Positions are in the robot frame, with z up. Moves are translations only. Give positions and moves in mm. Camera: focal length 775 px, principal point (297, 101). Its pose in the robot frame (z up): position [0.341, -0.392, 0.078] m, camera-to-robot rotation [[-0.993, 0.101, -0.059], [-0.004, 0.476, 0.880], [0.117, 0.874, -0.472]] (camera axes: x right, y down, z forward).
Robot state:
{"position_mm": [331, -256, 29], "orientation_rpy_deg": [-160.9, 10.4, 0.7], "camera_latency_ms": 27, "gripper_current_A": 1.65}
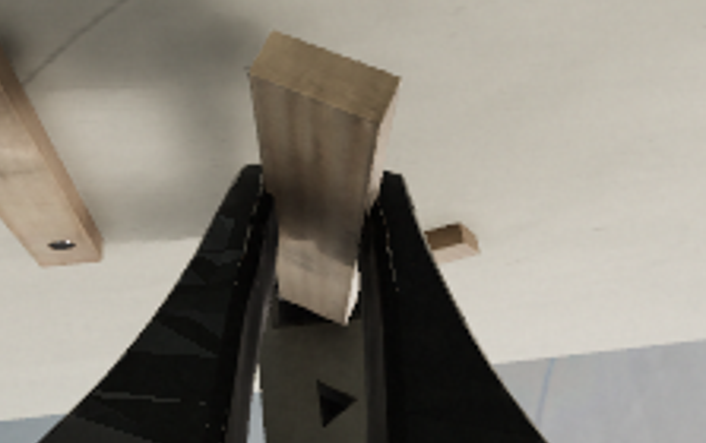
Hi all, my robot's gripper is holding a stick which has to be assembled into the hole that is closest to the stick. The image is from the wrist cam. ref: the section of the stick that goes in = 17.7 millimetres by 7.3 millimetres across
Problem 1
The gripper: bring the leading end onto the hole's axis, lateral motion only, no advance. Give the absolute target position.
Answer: [331, -256, 29]
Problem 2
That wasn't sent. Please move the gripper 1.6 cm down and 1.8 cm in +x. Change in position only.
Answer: [18, 0, -16]
